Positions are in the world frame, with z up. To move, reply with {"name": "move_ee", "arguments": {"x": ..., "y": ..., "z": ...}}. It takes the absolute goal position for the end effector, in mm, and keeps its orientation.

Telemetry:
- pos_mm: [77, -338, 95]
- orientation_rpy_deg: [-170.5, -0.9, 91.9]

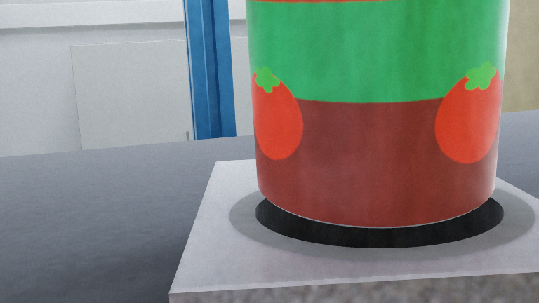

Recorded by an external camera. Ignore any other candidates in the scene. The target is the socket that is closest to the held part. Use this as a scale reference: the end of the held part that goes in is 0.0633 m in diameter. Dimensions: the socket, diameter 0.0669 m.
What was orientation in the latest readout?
[-170.5, -0.9, 91.9]
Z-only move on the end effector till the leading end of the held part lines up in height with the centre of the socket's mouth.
{"name": "move_ee", "arguments": {"x": 77, "y": -338, "z": 87}}
